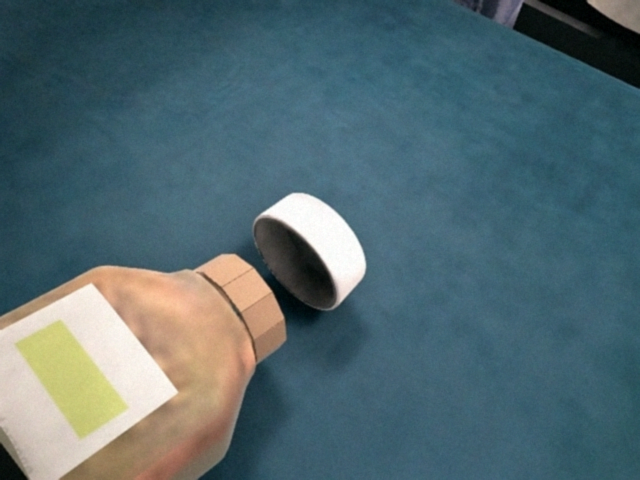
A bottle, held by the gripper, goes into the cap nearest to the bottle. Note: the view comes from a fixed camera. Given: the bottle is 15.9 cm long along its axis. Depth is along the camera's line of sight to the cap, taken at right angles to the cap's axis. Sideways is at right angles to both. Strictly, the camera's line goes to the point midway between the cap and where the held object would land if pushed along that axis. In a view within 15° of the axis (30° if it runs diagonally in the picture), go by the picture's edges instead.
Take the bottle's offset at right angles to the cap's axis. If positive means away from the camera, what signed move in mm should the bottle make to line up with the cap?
+1.7 mm
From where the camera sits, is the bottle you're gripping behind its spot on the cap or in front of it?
In front
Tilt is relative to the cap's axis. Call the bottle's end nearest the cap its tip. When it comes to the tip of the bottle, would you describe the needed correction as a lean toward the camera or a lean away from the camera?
Toward
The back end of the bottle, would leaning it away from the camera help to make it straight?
Yes
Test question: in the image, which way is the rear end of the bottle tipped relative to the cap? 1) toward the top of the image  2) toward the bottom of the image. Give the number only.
1
